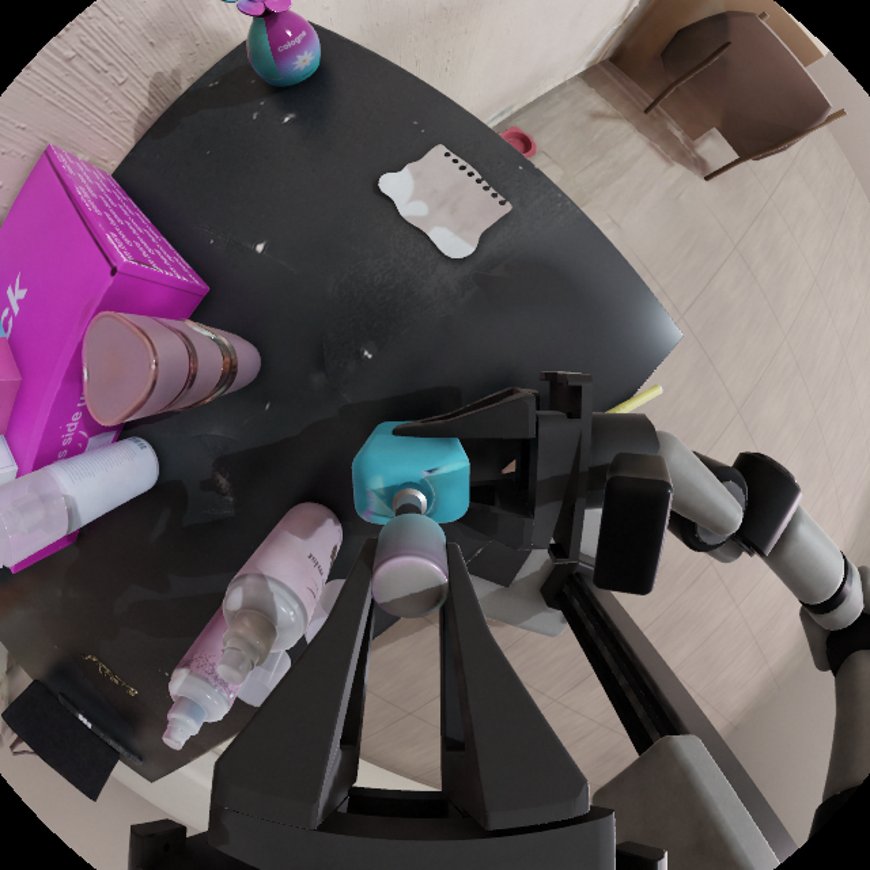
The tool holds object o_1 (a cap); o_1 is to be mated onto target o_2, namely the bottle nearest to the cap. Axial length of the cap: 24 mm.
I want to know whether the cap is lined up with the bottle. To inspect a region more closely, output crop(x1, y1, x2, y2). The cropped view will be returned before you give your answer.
crop(350, 470, 500, 620)
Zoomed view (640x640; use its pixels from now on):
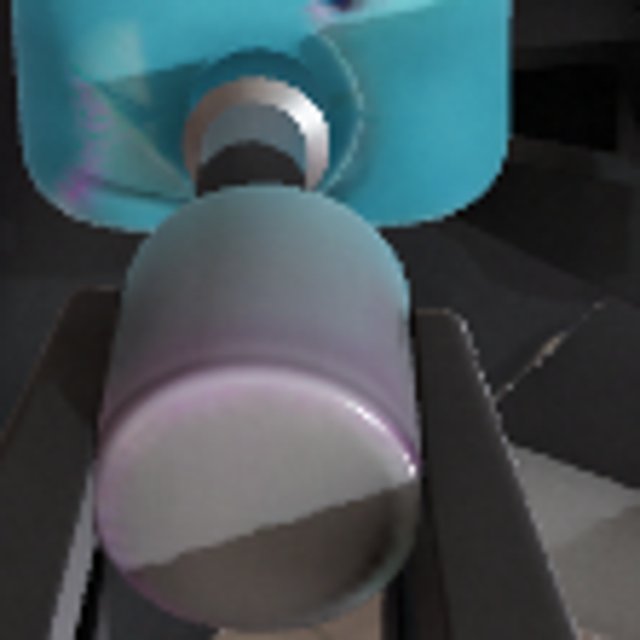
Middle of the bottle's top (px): (251, 194)
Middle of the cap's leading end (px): (266, 312)
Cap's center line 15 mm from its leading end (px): (259, 428)
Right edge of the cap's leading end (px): (408, 319)
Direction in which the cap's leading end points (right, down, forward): [-0.02, -0.25, 0.97]
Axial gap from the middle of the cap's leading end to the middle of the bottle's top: 0.0242 m
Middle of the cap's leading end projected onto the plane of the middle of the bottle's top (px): (270, 186)
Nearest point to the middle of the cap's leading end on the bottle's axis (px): (243, 321)
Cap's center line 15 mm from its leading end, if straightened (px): (262, 416)

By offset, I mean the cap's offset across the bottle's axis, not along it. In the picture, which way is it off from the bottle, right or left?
right

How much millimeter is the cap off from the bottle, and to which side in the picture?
1.6 mm to the right

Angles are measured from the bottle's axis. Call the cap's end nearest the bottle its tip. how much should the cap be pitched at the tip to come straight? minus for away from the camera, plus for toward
-3.7°

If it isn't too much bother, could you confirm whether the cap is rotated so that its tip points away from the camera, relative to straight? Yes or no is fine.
No

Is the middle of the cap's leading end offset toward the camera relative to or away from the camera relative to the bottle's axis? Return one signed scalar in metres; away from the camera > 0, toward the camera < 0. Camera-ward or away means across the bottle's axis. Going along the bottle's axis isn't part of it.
-0.0008
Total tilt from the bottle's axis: 3.8°
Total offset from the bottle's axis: 0.0018 m
